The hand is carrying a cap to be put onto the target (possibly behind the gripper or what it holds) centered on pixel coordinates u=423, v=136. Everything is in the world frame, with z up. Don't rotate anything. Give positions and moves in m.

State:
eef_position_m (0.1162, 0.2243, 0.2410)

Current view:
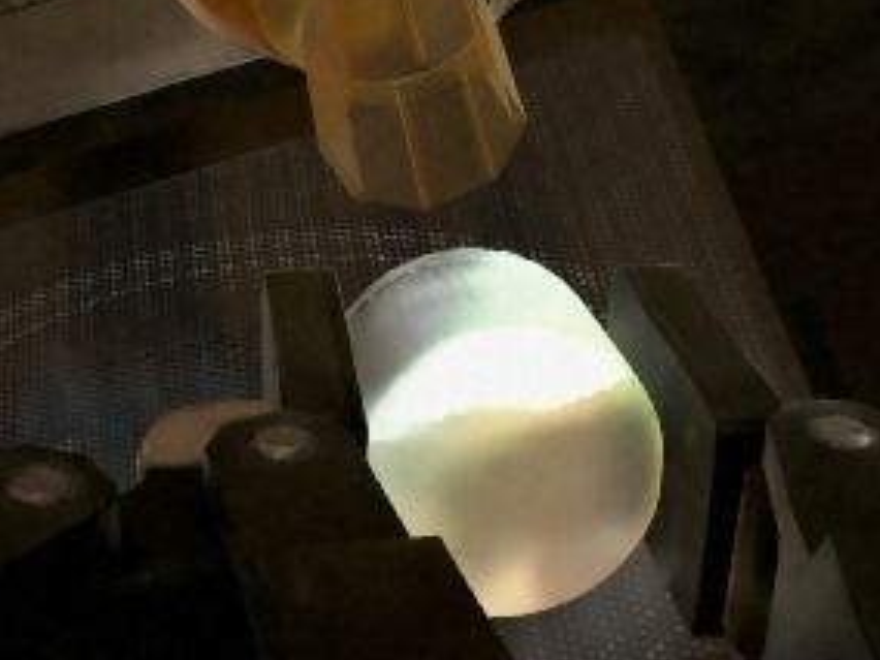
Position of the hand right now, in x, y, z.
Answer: (0.1162, 0.2243, 0.2410)

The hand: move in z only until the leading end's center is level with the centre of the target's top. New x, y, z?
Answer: (0.1162, 0.2243, 0.2030)
